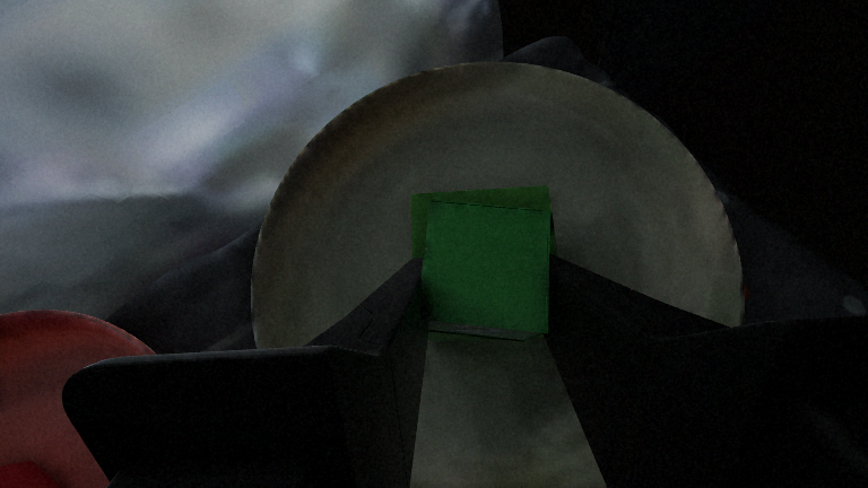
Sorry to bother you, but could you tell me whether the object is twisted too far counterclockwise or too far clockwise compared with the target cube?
Clockwise
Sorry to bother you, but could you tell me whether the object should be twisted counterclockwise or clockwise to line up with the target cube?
Counterclockwise
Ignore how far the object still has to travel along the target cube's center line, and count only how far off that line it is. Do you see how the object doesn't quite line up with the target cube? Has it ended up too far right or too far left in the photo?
It's ended up too far left.
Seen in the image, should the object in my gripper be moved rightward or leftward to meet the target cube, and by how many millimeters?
Rightward, 2.6 mm
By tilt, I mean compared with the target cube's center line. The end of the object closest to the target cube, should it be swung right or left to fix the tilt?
It should be swung right.
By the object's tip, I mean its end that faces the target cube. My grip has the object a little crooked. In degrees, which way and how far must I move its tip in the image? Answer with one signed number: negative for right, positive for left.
-4.0°
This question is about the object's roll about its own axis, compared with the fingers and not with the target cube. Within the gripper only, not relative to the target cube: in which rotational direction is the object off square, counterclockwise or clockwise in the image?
Clockwise
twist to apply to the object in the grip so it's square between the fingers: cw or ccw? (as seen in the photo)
ccw
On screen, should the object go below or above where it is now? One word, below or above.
above
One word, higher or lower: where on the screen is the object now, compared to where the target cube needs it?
lower
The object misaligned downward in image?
Yes
